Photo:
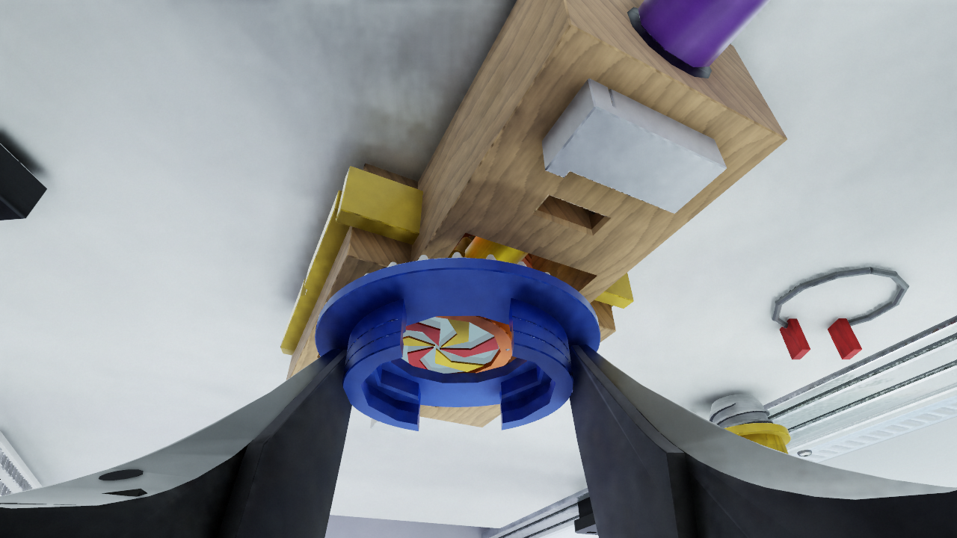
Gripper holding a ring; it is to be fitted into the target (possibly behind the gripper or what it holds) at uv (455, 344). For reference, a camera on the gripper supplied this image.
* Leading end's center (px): [459, 327]
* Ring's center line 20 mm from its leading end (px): [458, 391]
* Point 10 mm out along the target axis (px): [454, 370]
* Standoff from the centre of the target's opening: 9.5 mm
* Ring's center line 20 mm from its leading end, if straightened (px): [457, 391]
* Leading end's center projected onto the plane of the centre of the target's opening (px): [459, 301]
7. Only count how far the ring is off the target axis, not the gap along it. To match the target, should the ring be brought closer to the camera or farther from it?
Farther
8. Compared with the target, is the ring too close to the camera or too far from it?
Too close
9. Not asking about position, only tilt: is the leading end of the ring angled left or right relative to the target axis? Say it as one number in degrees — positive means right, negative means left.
-1
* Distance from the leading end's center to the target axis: 26.9 mm
